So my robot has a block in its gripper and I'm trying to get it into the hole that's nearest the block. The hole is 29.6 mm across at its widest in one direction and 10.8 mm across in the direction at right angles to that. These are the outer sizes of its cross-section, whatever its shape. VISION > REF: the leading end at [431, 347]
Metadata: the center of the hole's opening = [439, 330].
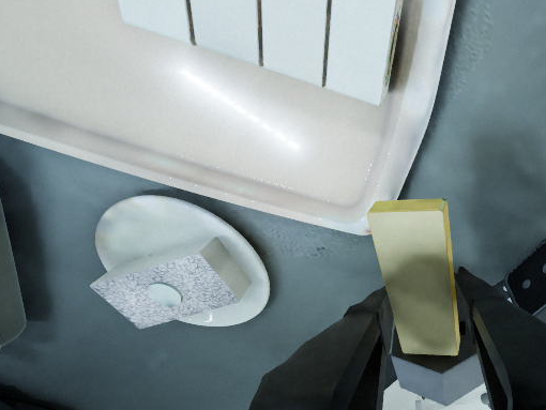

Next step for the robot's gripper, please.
Roll the block 11 deg counterclockwise, as seen from its rear end. Shift the block 5.5 mm right and 13.8 mm away from the camera. Then slide it straight in.
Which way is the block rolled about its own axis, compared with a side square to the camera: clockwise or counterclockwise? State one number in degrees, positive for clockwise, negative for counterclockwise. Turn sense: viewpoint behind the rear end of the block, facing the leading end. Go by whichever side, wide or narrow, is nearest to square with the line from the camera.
17
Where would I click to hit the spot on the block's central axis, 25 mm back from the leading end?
[425, 311]
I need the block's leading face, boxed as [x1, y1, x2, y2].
[402, 339, 460, 356]
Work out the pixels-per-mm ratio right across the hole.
1.8
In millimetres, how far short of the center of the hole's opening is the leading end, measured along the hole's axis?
2.5 mm
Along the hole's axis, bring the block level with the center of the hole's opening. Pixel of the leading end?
[432, 350]
